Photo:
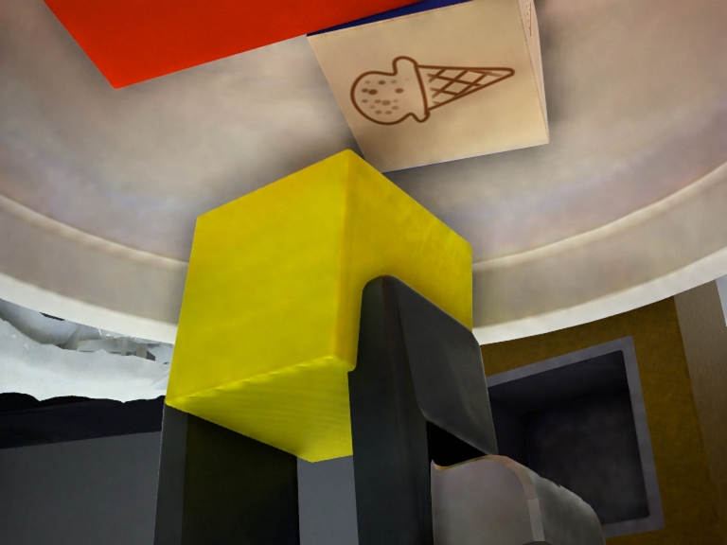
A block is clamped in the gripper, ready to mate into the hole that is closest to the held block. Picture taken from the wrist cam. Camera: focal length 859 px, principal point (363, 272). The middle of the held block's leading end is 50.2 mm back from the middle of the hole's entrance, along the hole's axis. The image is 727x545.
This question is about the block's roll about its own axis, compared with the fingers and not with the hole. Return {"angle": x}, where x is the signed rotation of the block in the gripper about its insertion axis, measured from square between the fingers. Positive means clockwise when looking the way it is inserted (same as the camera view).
{"angle": 11}

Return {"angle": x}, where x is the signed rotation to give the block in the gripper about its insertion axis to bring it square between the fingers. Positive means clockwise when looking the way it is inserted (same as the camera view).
{"angle": -11}

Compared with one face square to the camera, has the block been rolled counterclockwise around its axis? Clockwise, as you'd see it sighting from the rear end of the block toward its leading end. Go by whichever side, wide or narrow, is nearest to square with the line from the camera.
yes

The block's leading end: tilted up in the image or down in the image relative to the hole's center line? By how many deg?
down, 1°

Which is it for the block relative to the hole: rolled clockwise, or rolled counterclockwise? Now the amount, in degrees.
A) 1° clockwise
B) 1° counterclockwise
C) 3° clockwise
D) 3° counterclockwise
C

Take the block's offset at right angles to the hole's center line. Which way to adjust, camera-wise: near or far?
Near.

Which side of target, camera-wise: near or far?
Far.
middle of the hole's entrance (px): (556, 446)
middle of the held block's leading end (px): (391, 355)
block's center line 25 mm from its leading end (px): (280, 292)
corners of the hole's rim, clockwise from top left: (480, 389), (622, 349), (650, 517), (491, 543)
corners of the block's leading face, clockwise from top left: (326, 293), (473, 244), (475, 433), (311, 463)
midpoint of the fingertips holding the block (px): (322, 358)
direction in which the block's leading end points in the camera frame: [0.63, 0.41, 0.67]
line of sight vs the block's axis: 44°
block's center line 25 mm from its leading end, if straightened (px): (280, 294)
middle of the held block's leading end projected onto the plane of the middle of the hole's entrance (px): (548, 441)
